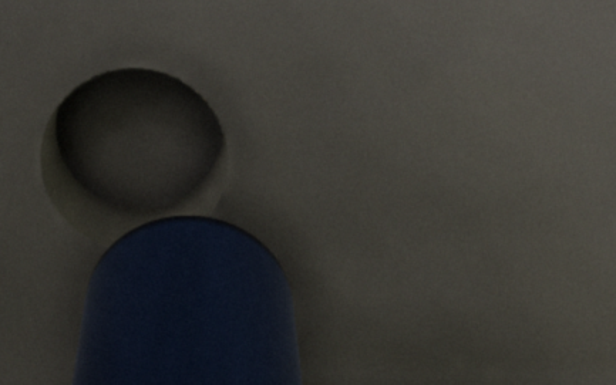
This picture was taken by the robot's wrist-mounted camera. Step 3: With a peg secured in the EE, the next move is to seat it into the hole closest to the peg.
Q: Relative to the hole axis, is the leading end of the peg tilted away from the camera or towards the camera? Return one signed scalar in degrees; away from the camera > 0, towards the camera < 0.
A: -11
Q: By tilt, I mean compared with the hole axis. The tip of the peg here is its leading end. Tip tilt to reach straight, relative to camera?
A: 11° away from the camera.
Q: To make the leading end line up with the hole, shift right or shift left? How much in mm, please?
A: left, 5.4 mm
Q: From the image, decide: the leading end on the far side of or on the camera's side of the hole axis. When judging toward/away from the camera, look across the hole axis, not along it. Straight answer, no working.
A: far side
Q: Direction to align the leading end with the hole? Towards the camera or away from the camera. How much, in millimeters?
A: towards, 6.1 mm
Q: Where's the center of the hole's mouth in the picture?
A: [134, 160]
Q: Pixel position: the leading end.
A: [188, 305]
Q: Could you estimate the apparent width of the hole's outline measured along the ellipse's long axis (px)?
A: 186 px
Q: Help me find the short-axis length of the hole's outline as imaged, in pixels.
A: 180 px
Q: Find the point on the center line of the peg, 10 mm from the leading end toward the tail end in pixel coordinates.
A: [187, 382]
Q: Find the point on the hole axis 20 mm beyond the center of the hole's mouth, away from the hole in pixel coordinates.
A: [123, 226]
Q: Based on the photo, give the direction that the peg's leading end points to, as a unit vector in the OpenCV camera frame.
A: [0.03, -0.28, 0.96]
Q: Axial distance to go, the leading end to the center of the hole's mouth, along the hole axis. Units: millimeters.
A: Hard to tell from nearly end-on: roughly 10 to 24 mm. A look from the side would help.
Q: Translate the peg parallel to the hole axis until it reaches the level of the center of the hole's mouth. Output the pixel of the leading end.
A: [189, 229]
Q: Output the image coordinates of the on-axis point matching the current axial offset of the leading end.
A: [124, 224]
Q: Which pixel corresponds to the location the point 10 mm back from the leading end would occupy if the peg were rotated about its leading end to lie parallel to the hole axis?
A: [188, 356]
